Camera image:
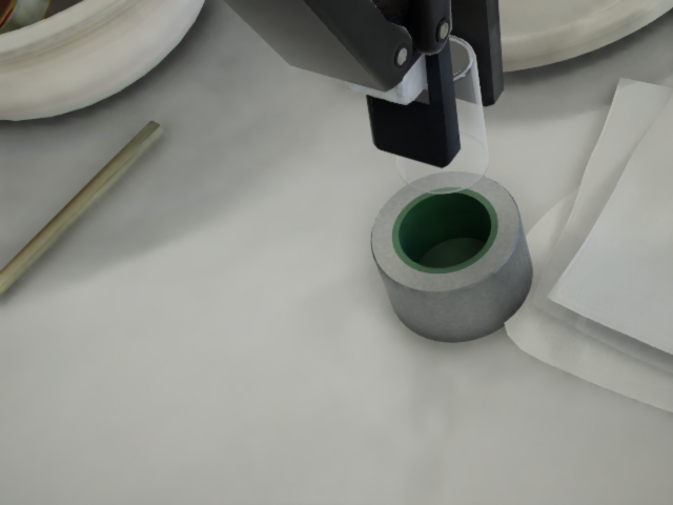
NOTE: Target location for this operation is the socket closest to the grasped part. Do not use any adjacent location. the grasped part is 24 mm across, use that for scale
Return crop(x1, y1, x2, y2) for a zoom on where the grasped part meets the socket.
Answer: crop(340, 110, 550, 320)
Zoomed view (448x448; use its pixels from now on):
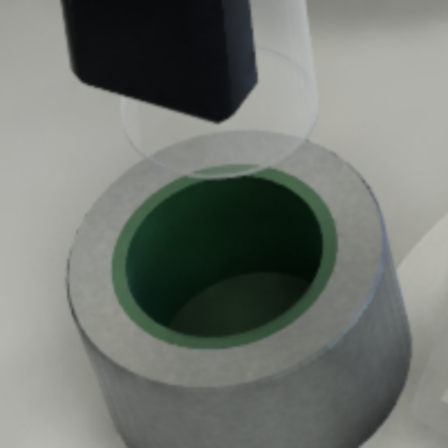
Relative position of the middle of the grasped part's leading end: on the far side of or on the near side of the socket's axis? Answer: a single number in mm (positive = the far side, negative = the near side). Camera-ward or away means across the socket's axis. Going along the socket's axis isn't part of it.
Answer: 4
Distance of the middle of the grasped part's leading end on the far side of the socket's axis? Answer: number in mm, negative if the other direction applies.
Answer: 4
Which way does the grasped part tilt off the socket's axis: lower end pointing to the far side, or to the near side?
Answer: Near side
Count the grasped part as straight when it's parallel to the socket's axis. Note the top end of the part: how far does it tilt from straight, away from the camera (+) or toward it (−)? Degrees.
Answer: 7°
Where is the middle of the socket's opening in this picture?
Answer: (223, 255)
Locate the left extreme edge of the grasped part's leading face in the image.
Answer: (123, 129)
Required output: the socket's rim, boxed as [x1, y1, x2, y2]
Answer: [125, 175, 323, 336]
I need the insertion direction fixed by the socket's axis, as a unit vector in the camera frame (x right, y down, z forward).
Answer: [0.24, 0.59, 0.78]
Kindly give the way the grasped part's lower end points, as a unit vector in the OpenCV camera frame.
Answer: [0.12, 0.70, 0.70]
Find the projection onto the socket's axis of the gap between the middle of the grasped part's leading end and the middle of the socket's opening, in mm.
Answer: 22
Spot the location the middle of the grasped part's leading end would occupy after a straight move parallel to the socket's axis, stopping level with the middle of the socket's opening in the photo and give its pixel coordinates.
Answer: (251, 218)
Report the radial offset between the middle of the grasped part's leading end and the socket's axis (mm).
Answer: 6
